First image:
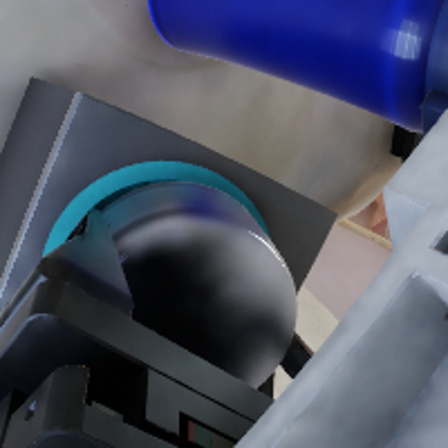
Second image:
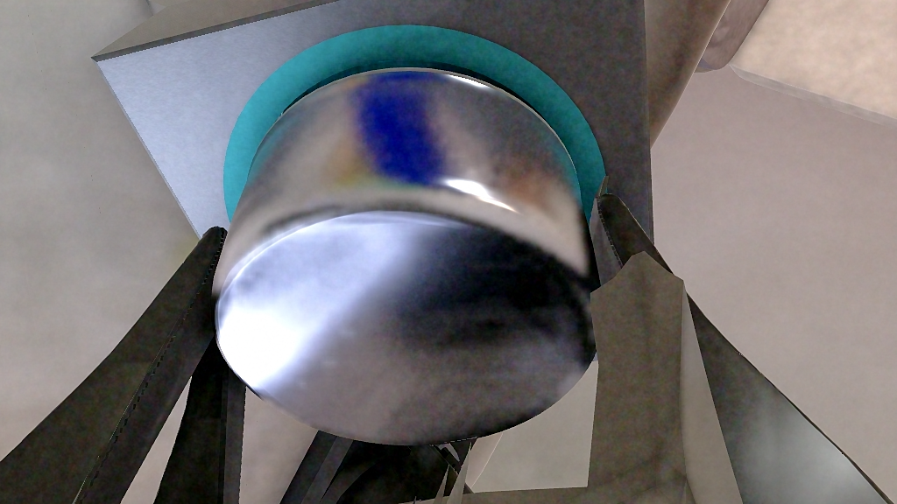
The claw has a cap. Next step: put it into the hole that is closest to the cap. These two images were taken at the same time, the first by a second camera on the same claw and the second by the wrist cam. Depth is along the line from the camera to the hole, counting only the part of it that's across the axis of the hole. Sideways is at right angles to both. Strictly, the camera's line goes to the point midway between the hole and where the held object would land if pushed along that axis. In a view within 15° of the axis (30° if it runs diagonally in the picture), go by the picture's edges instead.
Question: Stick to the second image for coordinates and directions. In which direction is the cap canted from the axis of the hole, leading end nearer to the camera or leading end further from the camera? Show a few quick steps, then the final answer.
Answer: Leading end at [415, 216]
30 mm back along its center line: [410, 321]
If it were straight, that would be at [404, 309]
The difference has a component of 11.8 px further from the camera
At about 4.11 px/mm, that's 11.8 / 4.11 = 2.9 mm
Its tail end leans asin(2.9 / 30) = 6° that way, so its leading end points nearer to the camera
Answer: Nearer
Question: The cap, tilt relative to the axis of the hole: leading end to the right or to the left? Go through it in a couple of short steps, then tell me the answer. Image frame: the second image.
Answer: Leading end at [415, 216]
30 mm back along its center line: [410, 321]
If it were straight, that would be at [404, 309]
The difference has a component of 7.5 px to the right
At about 5.61 px/mm, that's 7.5 / 5.61 = 1.3 mm
Its tail end leans asin(1.3 / 30) = 2° that way, so its leading end points to the left
Answer: Left
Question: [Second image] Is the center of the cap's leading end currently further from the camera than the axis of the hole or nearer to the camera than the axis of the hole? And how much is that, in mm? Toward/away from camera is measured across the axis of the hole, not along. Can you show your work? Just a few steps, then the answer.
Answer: The second image: leading end at [415, 216], hole at [415, 219]
The first image: leading end at [171, 278], hole at [161, 281]
Let g be the gap along the axis, d the offset away from the second image's camera, and s the offset to the right in the second image
s ≈ 0.0 mm
In the second image it looks -0.5 mm out along the axis: 0.56 g + 0.83 d = -0.5
In the first image it looks 3.8 mm across the axis (right is positive): -0.96 d + 0.29 s = 3.8
Solving: g = 5.0 mm, d = -4.0 mm
Answer: Nearer, 4.0 mm
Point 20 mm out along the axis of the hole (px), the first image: [172, 302]
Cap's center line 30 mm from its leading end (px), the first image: [187, 320]
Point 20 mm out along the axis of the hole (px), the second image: [408, 274]
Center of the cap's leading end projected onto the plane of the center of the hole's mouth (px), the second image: [416, 204]
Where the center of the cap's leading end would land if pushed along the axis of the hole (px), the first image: [169, 273]
